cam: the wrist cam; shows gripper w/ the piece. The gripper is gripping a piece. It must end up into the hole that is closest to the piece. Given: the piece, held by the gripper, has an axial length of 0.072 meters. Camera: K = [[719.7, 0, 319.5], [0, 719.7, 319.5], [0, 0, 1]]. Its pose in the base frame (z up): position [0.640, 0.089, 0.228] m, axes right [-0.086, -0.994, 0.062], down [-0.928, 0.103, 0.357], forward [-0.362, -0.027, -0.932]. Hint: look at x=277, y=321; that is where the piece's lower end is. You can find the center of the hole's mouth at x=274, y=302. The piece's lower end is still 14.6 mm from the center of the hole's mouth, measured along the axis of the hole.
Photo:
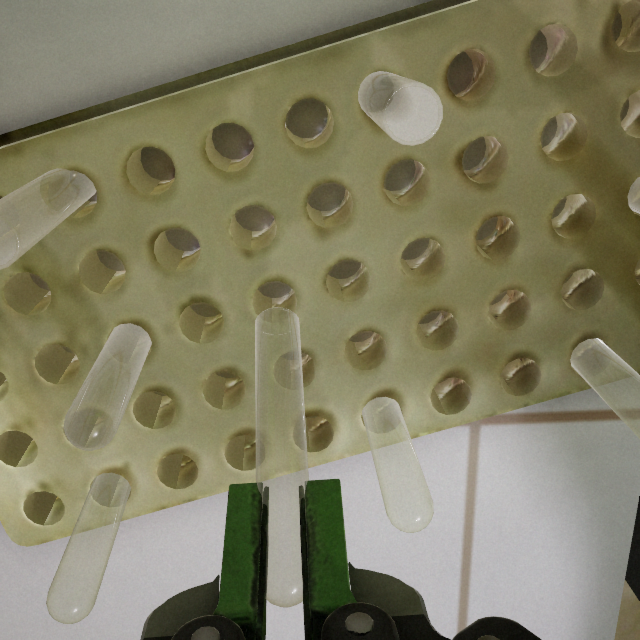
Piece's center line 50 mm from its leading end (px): x=283, y=499
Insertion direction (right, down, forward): [-0.06, -0.36, 0.93]
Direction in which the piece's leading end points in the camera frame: [-0.06, -0.75, 0.66]
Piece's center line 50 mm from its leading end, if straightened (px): x=279, y=415
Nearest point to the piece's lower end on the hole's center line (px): x=275, y=321
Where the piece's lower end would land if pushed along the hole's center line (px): x=276, y=302
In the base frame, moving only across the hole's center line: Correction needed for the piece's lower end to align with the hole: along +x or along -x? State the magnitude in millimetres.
0.0 mm
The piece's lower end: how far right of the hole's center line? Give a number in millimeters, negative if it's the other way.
0.5
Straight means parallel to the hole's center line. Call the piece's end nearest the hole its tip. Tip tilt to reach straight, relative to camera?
27.5° away from the camera.
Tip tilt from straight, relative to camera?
27.5° toward the camera.
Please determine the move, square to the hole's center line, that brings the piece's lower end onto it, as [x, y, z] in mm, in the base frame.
[0.0, 0.5, 0.0]
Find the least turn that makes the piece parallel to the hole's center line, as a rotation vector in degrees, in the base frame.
[2, 27, 0]
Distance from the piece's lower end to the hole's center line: 0.5 mm
